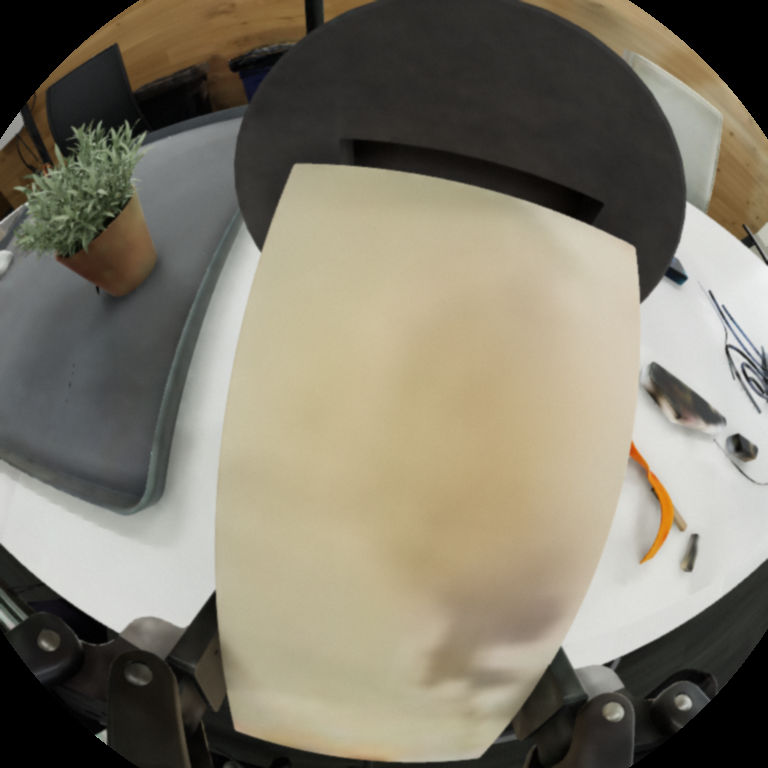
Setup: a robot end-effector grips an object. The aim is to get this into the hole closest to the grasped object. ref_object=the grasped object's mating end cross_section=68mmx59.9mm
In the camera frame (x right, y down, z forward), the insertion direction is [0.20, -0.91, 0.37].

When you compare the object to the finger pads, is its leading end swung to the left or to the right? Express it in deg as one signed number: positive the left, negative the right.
-0.5
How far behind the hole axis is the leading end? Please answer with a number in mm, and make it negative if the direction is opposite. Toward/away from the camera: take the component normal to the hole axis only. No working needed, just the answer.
-7.9
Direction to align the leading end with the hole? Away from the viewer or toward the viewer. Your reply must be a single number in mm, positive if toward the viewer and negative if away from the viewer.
-7.9
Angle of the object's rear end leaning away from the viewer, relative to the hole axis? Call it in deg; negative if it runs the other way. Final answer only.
19.2
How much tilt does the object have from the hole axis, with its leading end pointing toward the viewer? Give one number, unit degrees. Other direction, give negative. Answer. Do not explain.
19.2
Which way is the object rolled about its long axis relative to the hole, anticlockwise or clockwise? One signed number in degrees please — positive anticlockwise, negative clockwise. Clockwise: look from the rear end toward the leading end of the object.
-1.3
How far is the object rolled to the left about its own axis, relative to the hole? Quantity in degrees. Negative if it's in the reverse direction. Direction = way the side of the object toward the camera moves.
-1.3
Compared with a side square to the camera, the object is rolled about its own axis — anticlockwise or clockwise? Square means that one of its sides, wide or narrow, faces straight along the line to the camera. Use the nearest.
clockwise
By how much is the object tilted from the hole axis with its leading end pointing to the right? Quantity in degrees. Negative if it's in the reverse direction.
1.4
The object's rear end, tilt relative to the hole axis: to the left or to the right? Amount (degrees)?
1.4 degrees left
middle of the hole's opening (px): (455, 245)
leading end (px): (451, 256)
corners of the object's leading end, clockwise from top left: (293, 161), (636, 244), (524, 314), (337, 277)
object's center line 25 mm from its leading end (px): (438, 350)
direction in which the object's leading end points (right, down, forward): [0.18, -0.98, 0.04]
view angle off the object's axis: 62.5 degrees
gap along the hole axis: 13.7 mm
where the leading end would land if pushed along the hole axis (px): (454, 224)
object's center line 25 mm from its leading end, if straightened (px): (442, 337)
